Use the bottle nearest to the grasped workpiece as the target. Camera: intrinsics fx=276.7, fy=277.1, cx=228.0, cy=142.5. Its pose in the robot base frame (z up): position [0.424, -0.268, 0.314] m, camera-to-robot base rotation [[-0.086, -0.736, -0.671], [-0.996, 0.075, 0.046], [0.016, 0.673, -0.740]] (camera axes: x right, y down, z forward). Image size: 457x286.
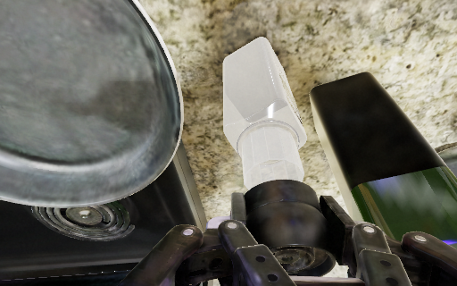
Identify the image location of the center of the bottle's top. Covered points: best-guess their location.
(273, 179)
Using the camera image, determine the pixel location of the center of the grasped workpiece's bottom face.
(278, 203)
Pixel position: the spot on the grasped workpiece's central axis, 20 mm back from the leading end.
(283, 233)
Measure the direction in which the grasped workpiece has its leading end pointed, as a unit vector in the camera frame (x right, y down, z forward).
[0.00, -0.68, 0.74]
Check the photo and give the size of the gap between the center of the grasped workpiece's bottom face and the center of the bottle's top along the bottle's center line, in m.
0.0215
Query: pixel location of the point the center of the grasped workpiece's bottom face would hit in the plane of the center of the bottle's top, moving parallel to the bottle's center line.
(273, 176)
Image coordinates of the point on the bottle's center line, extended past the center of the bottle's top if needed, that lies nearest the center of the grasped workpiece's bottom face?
(278, 205)
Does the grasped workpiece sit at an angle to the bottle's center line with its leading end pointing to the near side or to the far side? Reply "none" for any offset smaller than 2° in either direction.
none
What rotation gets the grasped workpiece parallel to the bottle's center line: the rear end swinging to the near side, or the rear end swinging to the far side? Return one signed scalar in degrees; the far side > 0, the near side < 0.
0
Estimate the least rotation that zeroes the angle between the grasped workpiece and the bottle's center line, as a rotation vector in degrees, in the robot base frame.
[1, 0, 0]
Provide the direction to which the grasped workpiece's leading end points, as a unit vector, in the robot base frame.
[0.01, -0.01, -1.00]
